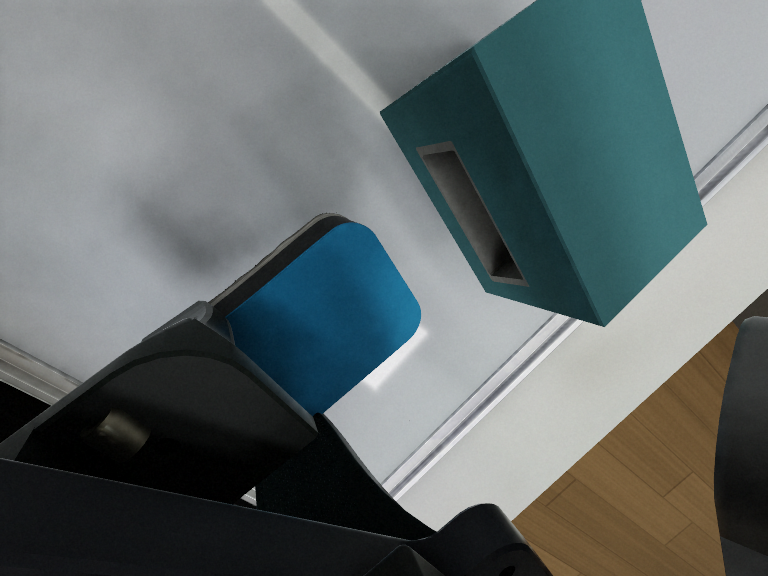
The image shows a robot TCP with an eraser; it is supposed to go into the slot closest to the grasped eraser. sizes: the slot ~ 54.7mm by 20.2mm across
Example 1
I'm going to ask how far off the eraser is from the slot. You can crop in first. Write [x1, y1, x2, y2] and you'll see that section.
[170, 0, 540, 370]
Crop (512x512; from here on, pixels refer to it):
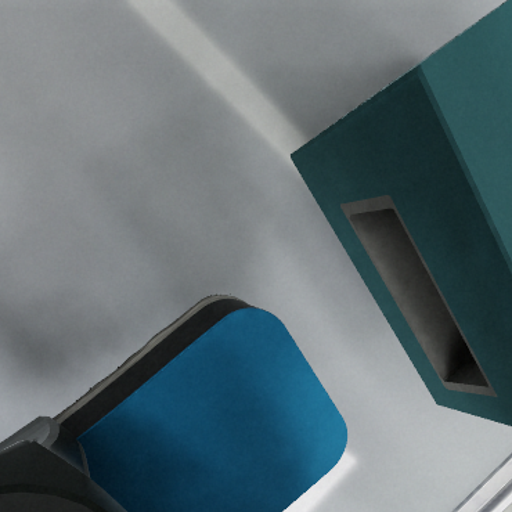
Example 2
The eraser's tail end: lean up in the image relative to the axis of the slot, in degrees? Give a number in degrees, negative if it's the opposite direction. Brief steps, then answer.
Leading end at x=301, y=363
50 mm back along its center line: x=138, y=498
If it were straight, that would be at x=137, y=498
The difference has a component of 0.8 px down in the image
At about 4.36 px/mm, that's 0.8 / 4.36 = 0.2 mm
Its tail end leans asin(0.2 / 50) = 0° that way
Answer: 0
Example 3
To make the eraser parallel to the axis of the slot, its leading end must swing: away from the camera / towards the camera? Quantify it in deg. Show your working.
Leading end at x=301, y=363
50 mm back along its center line: x=138, y=498
If it were straight, that would be at x=137, y=498
The difference has a component of 0.7 px away from the camera
At about 0.68 px/mm, that's 0.7 / 0.68 = 1.0 mm
Its tail end leans asin(1.0 / 50) = 1° that way, so its leading end points towards the camera
Answer: Away, 1 deg
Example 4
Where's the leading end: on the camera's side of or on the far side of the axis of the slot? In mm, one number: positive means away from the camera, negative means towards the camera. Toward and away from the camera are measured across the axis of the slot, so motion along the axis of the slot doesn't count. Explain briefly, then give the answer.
Leading end at x=301, y=363, slot at x=420, y=303
Gap along the axis ≈ 33.5 mm
Pushed straight in, it lands at x=399, y=283
Its miss has a component of 3.1 px away from the camera
Scale that way ≈ 1.84 px/mm
Offset = 3.1 / 1.84 = 1.7 mm
Answer: 1.7
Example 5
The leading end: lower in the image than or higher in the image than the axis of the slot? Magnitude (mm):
Higher, 7.3 mm
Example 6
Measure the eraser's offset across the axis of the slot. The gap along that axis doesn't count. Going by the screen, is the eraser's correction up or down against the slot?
The correction is down on the screen.
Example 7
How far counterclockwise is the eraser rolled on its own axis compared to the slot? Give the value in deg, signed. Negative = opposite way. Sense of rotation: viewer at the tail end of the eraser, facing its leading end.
-10
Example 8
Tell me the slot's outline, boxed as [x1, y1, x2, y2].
[349, 208, 486, 386]
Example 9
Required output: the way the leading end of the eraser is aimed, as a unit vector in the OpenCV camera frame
[0.76, -0.63, 0.17]
